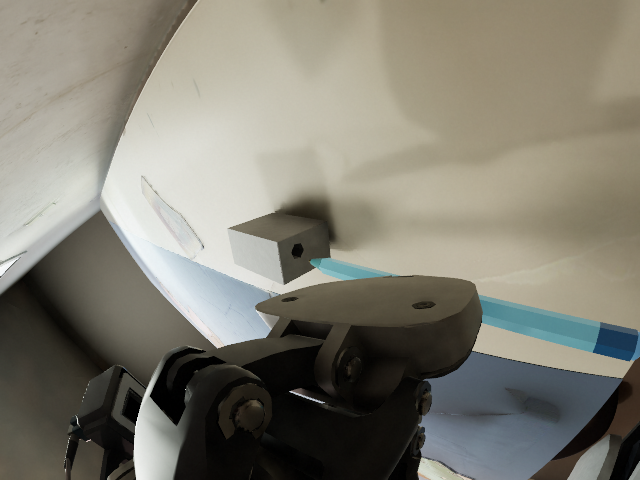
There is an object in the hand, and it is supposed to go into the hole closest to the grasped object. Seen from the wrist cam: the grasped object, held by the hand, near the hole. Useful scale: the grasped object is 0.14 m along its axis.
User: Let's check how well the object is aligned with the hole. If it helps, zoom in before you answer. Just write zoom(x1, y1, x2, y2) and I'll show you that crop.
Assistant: zoom(240, 180, 360, 300)
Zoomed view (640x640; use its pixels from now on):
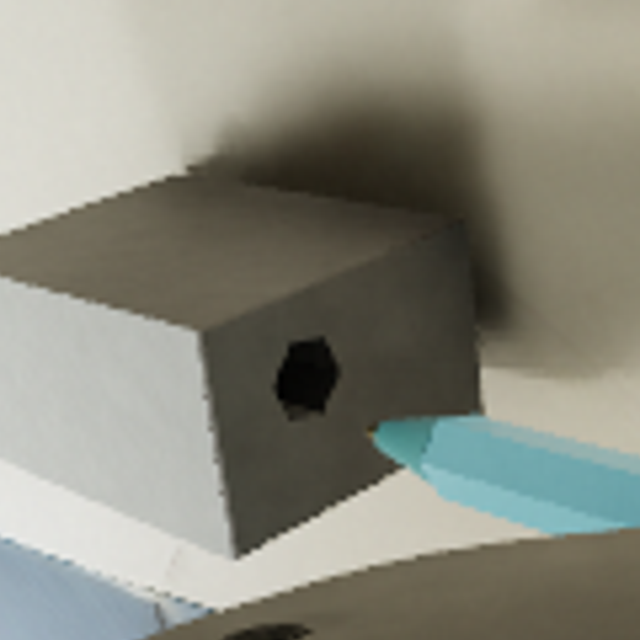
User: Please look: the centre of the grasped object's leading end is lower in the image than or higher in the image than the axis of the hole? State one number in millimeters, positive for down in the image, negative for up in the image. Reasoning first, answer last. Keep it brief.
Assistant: Leading end at (367, 429), hole at (307, 379)
Gap along the axis ≈ 11.4 mm
Pushed straight in, it lands at (286, 405)
Its miss has a component of 30.8 px down in the image
Scale that way ≈ 9.97 px/mm
Offset = 30.8 / 9.97 = 3.1 mm
Answer: +3.1
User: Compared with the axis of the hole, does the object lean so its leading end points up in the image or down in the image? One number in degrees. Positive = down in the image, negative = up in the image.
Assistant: 0
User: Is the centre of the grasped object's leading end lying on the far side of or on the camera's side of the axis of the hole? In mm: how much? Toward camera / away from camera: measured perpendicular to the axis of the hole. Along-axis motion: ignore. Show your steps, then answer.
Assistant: Leading end at (367, 429), hole at (307, 379)
Gap along the axis ≈ 11.4 mm
Pushed straight in, it lands at (286, 405)
Its miss has a component of 12.7 px towards the camera
Scale that way ≈ 7.09 px/mm
Offset = 12.7 / 7.09 = 1.8 mm
Answer: 1.8 mm to the camera's side
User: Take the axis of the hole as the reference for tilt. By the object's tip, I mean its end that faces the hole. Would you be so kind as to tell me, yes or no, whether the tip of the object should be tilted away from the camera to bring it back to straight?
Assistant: No
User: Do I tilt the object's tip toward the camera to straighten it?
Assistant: Yes.
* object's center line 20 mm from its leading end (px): (499, 468)
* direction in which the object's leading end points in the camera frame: [-0.59, -0.11, 0.80]
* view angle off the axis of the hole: 45°
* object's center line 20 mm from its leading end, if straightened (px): (530, 478)
